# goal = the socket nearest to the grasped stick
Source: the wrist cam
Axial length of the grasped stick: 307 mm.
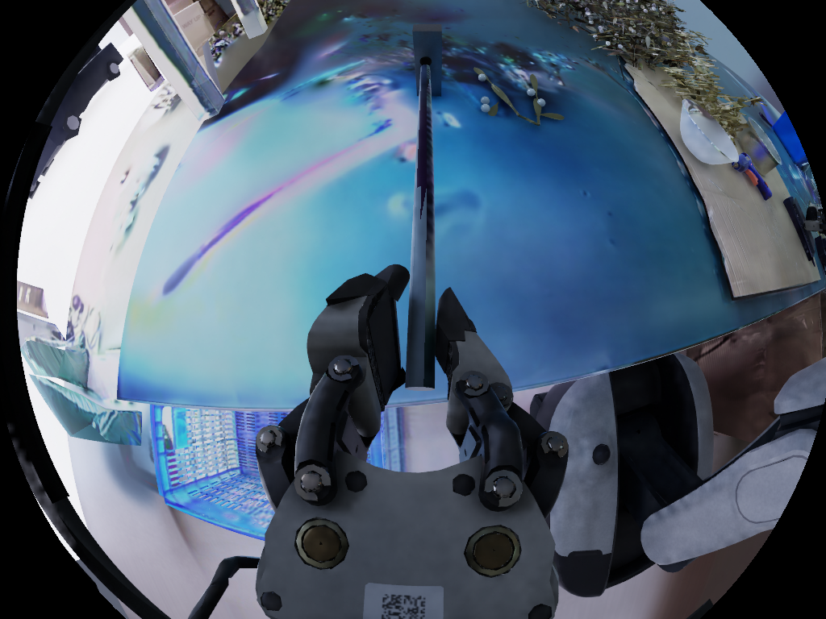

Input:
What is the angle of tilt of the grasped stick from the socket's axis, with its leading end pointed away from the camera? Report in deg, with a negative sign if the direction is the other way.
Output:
10

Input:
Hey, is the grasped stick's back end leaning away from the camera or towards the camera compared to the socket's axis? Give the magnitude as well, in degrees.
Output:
towards, 10°

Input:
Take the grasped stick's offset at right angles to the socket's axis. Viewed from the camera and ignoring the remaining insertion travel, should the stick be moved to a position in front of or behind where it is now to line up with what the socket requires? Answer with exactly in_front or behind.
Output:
in_front

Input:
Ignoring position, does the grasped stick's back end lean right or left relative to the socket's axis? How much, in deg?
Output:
right, 1°

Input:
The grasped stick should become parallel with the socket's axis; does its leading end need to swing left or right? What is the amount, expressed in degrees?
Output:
right, 1°

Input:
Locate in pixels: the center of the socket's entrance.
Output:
[425, 61]

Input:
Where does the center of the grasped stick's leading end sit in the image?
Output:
[425, 68]

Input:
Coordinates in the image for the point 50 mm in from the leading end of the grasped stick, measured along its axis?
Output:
[425, 84]

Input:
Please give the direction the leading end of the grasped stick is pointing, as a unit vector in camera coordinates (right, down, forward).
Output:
[0.03, -0.92, 0.40]

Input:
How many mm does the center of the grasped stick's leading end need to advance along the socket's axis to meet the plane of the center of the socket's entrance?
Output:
Hard to tell at this size: about 0 to 31 mm. A closer look would settle it.

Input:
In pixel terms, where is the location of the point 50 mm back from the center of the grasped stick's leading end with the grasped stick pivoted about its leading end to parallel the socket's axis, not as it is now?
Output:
[424, 92]

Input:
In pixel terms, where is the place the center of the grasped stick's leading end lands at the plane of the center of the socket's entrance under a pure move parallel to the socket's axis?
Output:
[425, 67]

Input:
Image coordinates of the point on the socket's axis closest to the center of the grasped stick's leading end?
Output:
[425, 62]
